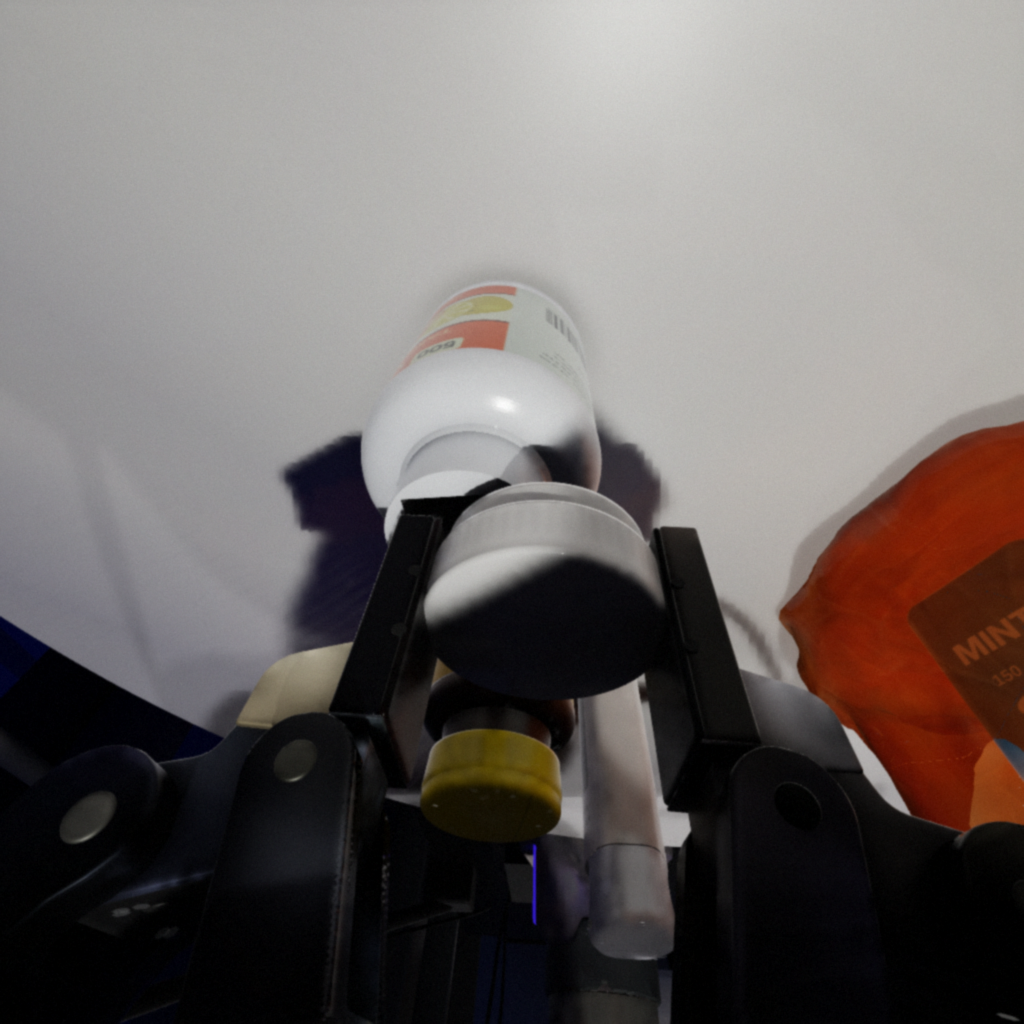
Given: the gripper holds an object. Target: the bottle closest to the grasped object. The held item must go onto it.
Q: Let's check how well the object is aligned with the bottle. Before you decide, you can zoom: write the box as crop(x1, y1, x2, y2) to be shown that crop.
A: crop(260, 300, 770, 810)
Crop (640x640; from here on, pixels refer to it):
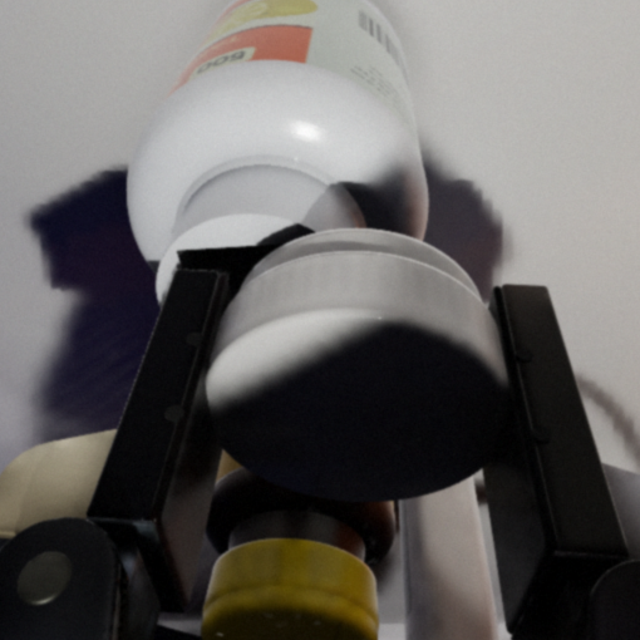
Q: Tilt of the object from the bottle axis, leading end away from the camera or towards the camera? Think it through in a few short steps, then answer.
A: If it were straight, the object would be seen about 43° from end-on
It's seen about 46° from end-on
Its back end leans 46 - 43 = 3° away from the camera, so its leading end points towards the camera
=> towards
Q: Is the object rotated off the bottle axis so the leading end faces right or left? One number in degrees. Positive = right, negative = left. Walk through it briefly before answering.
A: Leading end at (357, 327)
10 mm back along its center line: (355, 380)
If it were straight, that would be at (357, 377)
The difference has a component of 1.0 px left
At about 7.44 px/mm, that's 1.0 / 7.44 = 0.1 mm
Its back end leans asin(0.1 / 10) = 1° that way, so its leading end points right
=> 1
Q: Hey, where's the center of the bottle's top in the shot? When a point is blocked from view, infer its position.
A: (258, 301)
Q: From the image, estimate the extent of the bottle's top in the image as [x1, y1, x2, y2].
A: [154, 214, 363, 373]
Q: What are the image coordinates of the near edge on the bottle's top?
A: (262, 213)
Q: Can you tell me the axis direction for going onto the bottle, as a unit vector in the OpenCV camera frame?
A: [0.06, -0.60, 0.80]
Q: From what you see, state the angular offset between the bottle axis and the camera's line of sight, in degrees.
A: 41 degrees
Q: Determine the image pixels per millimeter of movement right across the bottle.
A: 6.5
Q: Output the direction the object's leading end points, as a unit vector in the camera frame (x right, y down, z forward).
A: [0.08, -0.65, 0.76]
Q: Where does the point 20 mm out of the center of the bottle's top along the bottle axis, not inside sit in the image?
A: (238, 402)
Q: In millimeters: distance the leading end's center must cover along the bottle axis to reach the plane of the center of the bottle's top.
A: 4.8 mm
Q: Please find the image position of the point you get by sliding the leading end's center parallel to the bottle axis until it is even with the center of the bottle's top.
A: (357, 305)
